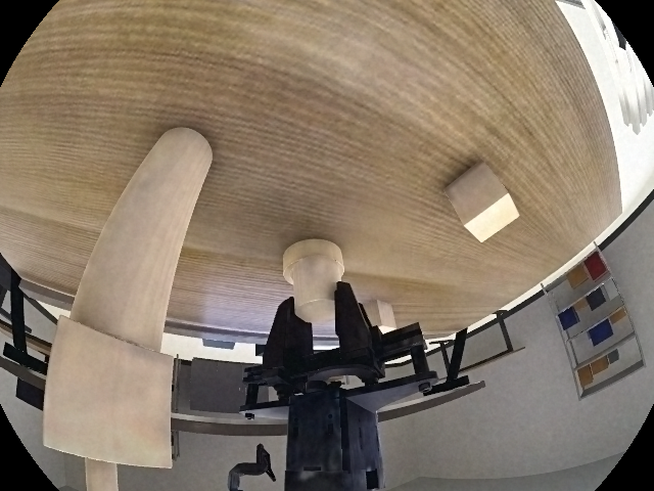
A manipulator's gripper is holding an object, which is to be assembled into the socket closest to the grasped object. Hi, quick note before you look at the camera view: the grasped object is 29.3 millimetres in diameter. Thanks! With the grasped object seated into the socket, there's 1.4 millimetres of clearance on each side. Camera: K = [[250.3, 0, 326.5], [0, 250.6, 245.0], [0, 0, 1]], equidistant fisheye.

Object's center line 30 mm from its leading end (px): (320, 311)
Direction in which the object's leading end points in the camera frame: [-0.11, -0.73, 0.67]
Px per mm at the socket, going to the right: 1.5
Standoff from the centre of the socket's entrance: 3.2 mm
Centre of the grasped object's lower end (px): (315, 269)
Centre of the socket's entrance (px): (313, 274)
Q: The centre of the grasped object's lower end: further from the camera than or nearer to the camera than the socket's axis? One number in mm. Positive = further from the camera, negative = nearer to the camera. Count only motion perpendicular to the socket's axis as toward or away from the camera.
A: -11.1
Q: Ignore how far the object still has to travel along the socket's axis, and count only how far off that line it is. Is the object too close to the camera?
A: Yes.
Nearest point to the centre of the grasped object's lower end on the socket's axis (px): (314, 278)
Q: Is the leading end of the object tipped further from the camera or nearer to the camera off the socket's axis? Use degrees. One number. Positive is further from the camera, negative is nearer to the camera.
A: 6
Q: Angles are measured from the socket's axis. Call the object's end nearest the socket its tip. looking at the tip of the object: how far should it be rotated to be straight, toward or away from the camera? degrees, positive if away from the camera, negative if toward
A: -6°
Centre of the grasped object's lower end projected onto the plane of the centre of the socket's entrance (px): (315, 265)
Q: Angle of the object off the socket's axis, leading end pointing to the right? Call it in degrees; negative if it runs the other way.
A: -1
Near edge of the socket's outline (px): (312, 261)
